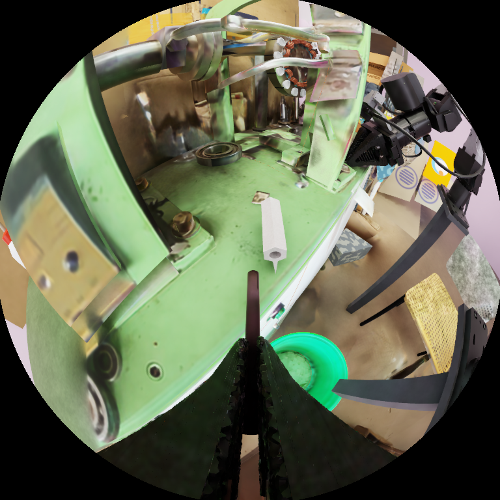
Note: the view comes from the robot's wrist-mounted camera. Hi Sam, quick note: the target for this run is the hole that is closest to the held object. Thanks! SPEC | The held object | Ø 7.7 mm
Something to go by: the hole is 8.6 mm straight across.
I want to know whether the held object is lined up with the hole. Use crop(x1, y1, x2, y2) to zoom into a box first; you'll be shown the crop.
crop(200, 240, 300, 340)
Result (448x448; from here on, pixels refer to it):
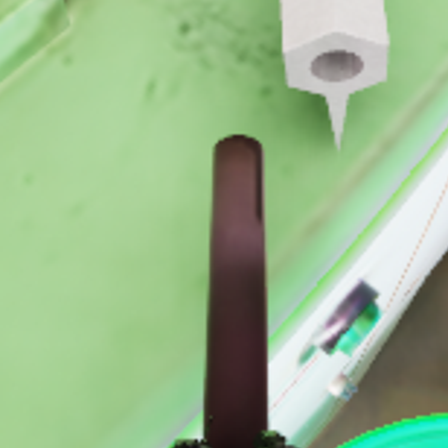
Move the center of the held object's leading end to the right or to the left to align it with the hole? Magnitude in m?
Right, 0.0154 m
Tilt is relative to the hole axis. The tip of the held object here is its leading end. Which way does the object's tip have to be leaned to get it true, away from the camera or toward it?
Toward
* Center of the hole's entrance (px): (336, 66)
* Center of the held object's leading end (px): (238, 152)
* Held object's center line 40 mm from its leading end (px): (235, 403)
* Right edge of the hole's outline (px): (363, 65)
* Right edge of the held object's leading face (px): (264, 151)
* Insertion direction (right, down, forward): [0.02, -0.80, 0.60]
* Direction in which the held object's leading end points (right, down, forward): [0.02, -0.64, 0.77]
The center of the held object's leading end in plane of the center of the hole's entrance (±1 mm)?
No
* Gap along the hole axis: 0.0142 m
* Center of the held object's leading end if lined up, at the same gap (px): (342, 146)
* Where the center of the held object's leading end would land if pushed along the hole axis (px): (239, 72)
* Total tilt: 14 deg
